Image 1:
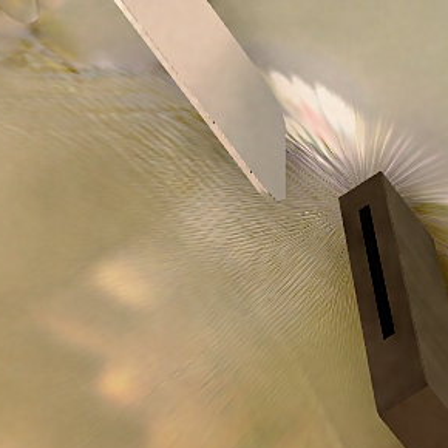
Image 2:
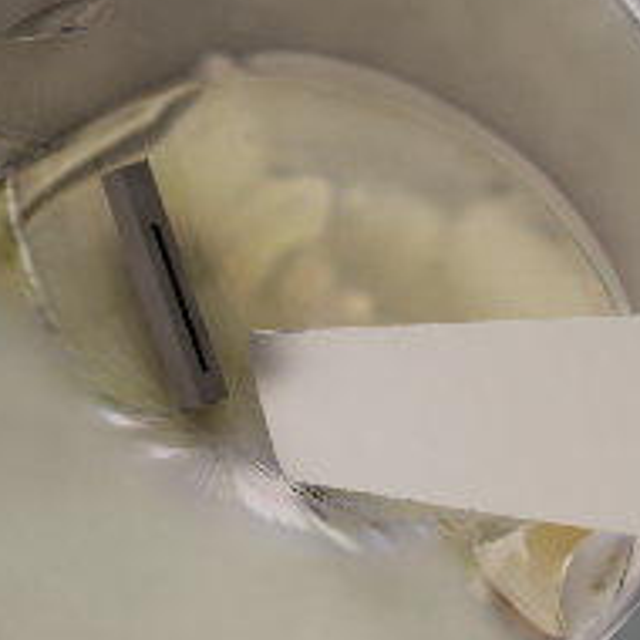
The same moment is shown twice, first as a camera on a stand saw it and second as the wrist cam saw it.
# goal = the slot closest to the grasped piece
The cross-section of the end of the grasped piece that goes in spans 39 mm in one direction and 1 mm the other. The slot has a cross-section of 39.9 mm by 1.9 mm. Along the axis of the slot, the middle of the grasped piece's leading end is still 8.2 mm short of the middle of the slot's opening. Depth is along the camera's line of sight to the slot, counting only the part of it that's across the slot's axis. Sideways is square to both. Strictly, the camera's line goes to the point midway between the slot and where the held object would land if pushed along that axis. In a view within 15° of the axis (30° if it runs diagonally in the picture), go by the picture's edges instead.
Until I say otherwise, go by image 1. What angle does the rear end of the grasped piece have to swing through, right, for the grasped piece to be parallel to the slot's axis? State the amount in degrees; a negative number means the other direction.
-2

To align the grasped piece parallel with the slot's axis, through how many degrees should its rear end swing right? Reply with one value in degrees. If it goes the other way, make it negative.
-2

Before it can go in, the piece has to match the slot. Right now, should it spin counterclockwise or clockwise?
counterclockwise

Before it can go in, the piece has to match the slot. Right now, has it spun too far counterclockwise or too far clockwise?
clockwise

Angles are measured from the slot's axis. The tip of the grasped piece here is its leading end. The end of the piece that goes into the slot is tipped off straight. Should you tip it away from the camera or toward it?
away

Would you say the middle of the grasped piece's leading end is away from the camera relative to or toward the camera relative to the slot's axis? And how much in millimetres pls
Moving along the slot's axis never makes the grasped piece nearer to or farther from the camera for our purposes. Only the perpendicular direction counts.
34 mm away

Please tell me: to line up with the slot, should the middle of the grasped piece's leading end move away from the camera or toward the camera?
toward

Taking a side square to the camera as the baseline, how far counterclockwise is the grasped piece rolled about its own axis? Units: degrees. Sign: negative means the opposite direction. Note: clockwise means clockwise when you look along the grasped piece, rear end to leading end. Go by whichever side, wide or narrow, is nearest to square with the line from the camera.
-16
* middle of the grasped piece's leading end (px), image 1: (283, 163)
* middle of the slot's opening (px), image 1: (375, 269)
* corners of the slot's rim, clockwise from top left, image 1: (358, 210), (368, 204), (394, 333), (383, 339)
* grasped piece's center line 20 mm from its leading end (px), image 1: (212, 66)
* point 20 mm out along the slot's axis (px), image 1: (299, 172)
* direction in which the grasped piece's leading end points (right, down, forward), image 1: [0.53, 0.70, 0.48]
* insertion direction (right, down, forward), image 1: [0.54, 0.67, 0.51]
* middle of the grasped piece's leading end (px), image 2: (263, 405)
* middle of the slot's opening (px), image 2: (180, 298)
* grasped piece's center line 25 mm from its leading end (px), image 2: (306, 409)
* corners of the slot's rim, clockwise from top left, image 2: (151, 225), (157, 223), (208, 370), (202, 373)
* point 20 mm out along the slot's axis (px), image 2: (210, 291)
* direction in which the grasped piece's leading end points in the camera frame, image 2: [-0.44, 0.05, 0.90]
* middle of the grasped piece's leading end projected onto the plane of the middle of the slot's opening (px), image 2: (250, 406)
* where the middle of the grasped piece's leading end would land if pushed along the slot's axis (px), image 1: (312, 199)

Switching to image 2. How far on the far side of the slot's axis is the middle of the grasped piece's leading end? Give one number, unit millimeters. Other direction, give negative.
16

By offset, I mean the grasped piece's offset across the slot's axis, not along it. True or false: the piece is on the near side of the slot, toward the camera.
False

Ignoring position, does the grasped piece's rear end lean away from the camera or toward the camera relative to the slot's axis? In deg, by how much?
1° toward
